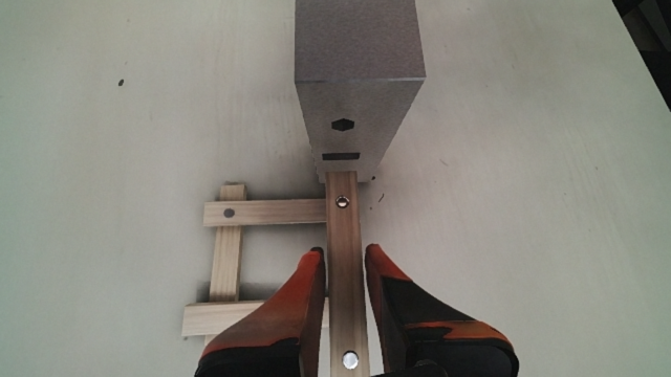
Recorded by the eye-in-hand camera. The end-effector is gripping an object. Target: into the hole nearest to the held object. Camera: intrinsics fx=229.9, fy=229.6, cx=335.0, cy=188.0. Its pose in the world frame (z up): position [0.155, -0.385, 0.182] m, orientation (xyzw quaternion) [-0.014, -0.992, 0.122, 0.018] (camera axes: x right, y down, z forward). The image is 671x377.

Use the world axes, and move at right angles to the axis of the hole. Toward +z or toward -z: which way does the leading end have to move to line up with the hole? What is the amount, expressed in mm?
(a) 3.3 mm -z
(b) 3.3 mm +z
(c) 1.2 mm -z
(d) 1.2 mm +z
b

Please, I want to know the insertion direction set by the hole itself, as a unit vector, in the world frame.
[0.00, -1.00, 0.00]

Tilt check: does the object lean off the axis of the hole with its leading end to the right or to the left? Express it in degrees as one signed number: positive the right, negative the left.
0

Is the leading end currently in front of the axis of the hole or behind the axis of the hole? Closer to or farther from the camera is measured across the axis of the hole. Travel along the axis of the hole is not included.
Behind

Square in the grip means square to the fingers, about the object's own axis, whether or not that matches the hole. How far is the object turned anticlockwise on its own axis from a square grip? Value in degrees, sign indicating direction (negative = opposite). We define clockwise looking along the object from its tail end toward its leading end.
-2

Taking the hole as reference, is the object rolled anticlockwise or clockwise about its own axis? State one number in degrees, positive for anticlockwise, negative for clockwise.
0

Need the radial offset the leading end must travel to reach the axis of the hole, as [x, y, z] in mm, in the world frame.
[-0.3, 0.0, 3.3]

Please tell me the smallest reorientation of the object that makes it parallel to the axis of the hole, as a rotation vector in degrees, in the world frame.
[-2, 0, 0]
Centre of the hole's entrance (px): (341, 156)
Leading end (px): (340, 173)
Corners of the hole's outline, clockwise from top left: (321, 153), (360, 152), (358, 159), (322, 160)
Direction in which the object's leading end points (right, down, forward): [-0.04, -0.96, 0.27]
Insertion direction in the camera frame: [-0.03, -0.97, 0.24]
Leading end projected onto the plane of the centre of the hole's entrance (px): (340, 158)
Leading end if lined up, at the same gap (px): (341, 171)
